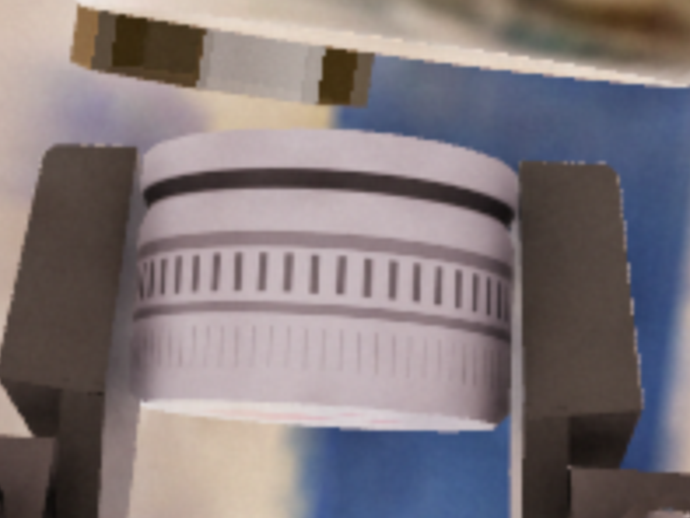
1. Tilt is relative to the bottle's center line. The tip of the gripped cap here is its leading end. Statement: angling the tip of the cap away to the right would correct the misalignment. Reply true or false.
true
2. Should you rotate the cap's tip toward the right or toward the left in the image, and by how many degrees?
Toward the right, 5°
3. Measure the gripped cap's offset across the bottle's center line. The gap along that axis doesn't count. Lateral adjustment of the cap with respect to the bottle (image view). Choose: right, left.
Left
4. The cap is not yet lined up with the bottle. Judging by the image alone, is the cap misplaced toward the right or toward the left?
Toward the right
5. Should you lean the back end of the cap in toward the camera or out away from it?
away
